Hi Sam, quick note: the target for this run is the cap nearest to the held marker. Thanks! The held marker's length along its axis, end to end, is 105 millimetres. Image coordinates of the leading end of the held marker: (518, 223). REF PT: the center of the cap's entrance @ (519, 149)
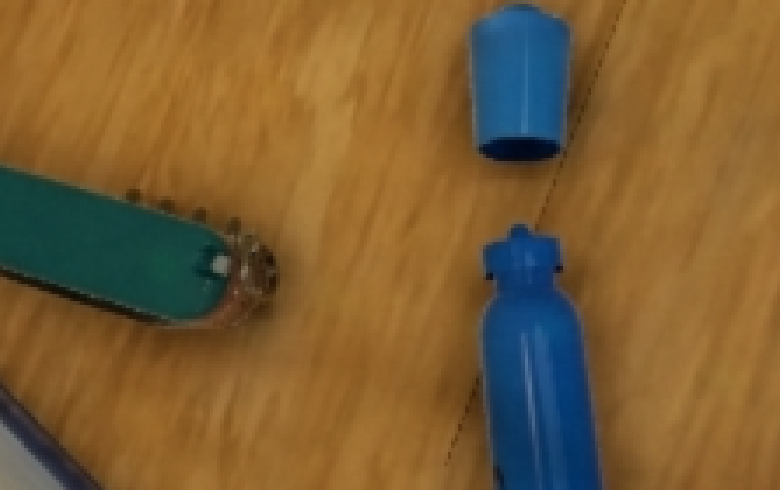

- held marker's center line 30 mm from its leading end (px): (539, 407)
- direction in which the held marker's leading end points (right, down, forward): [-0.11, -0.99, 0.11]
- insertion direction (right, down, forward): [0.01, -0.99, 0.13]
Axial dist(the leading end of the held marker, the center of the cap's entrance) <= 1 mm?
no
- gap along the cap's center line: 15 mm
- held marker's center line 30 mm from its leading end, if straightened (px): (517, 408)
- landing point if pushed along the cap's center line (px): (518, 135)
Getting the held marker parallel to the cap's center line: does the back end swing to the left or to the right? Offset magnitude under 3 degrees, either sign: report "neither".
left
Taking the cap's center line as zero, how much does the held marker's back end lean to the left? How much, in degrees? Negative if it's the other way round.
-6.6
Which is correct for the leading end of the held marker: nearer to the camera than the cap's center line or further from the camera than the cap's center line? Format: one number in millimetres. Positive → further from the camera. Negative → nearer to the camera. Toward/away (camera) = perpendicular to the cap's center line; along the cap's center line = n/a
-8
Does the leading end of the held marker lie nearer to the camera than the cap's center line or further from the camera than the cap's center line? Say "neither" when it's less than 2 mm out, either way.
nearer
